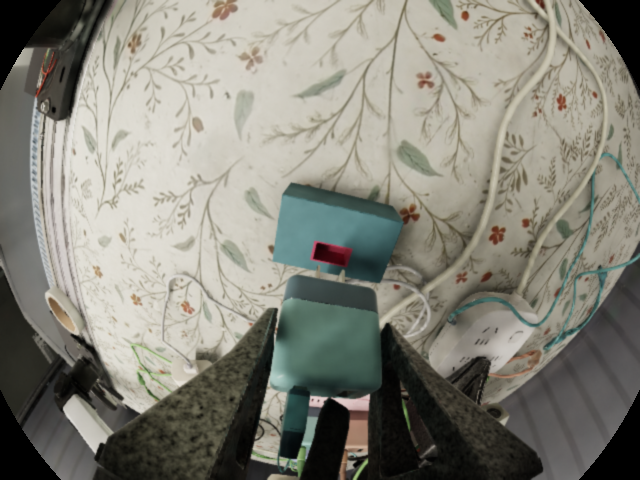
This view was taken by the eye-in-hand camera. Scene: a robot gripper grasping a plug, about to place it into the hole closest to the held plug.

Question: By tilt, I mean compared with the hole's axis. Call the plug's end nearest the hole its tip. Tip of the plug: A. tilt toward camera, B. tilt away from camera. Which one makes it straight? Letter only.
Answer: B
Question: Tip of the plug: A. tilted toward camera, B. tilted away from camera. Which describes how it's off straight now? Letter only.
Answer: A
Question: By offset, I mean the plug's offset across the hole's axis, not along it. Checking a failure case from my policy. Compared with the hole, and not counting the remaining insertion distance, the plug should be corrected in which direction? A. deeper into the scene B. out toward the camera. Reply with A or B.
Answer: B
